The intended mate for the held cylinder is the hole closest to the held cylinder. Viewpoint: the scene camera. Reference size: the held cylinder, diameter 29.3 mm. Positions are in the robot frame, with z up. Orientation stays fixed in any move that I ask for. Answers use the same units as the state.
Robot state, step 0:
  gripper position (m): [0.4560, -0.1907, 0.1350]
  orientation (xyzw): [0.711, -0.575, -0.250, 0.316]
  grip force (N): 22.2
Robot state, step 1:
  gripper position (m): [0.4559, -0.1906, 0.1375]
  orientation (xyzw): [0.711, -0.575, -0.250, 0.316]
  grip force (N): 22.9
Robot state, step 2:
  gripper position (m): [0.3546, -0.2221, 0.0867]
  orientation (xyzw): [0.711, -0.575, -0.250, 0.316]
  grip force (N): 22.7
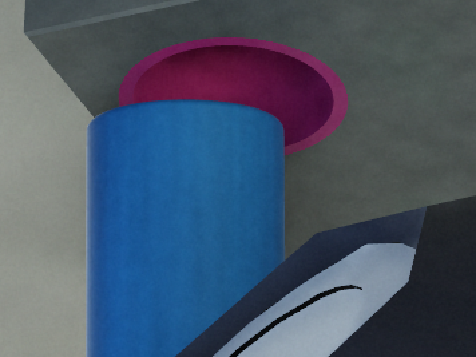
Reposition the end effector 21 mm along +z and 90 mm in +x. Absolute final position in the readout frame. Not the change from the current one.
[0.4446, -0.2221, 0.1077]
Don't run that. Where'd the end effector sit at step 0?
[0.4560, -0.1907, 0.1350]
